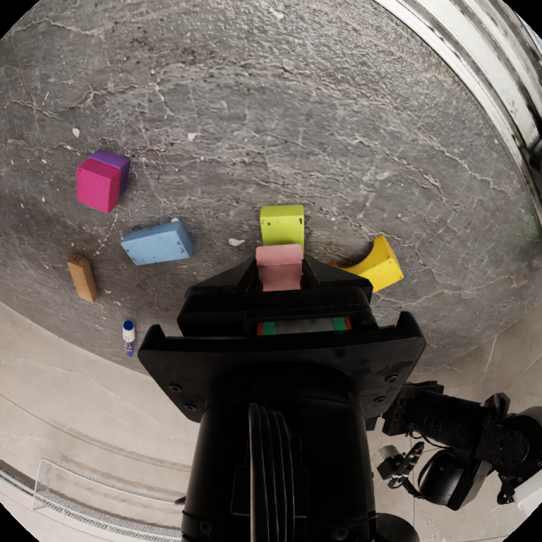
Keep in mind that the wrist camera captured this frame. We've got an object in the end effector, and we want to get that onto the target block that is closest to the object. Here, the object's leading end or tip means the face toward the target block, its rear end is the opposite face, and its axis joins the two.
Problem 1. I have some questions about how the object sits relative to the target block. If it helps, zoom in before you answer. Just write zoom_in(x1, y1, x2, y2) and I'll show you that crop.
zoom_in(190, 170, 350, 330)
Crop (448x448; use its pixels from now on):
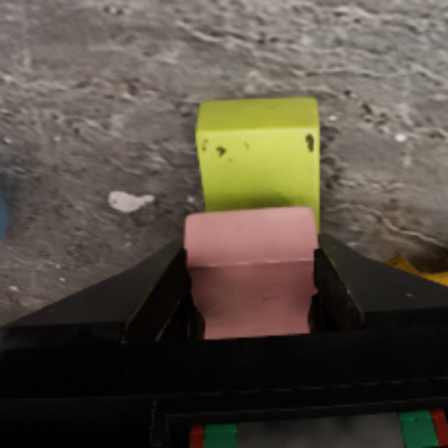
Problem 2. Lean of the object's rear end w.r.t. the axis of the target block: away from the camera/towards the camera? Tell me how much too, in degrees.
12° away
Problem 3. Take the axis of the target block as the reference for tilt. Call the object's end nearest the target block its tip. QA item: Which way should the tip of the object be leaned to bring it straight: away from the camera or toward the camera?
The tip should be leaned 12° away from the camera.
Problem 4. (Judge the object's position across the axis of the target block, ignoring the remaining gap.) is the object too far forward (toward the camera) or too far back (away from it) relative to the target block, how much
too far back, 9 mm
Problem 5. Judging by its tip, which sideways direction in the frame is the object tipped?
Left
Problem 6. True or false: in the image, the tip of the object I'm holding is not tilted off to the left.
False
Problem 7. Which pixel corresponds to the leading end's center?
[256, 276]
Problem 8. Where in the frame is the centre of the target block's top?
[263, 225]
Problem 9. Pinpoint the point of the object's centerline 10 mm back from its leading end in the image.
[257, 310]
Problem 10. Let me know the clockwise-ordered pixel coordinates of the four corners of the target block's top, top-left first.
[193, 132], [320, 127], [319, 301], [218, 302]
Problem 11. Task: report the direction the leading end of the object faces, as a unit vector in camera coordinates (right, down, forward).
[-0.02, -0.86, 0.52]
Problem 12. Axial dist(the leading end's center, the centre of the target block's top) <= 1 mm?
no
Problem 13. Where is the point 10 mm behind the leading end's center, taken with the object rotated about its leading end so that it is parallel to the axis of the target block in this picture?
[255, 305]
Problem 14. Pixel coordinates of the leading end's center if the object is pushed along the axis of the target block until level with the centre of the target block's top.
[257, 248]
